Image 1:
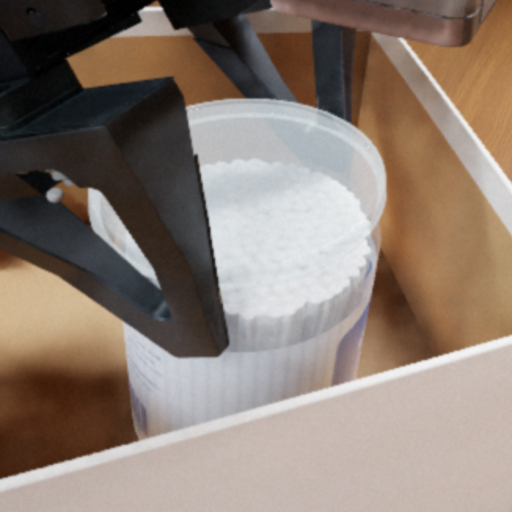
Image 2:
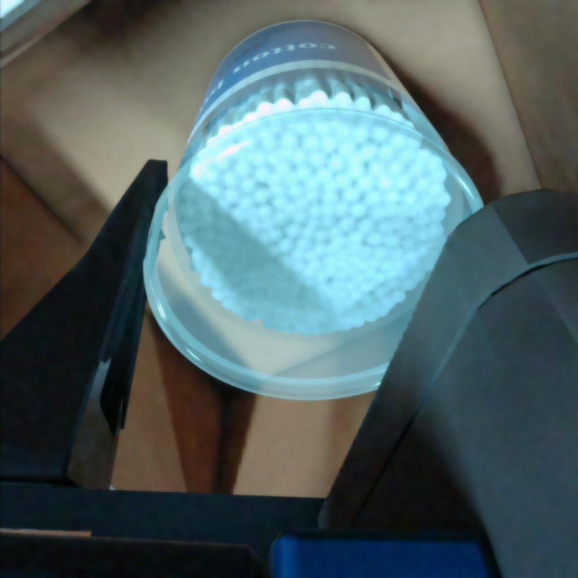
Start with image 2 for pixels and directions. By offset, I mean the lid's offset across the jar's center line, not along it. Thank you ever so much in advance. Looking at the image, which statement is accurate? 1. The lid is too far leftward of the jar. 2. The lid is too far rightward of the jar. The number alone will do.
1
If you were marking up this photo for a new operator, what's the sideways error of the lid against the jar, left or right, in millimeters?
Left, 0.9 mm
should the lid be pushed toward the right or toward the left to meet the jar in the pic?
toward the right
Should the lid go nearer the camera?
Yes
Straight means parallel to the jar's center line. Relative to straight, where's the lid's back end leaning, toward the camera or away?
It's leaning away from the camera.
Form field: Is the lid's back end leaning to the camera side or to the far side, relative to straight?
The back end leans 4° to the far side.
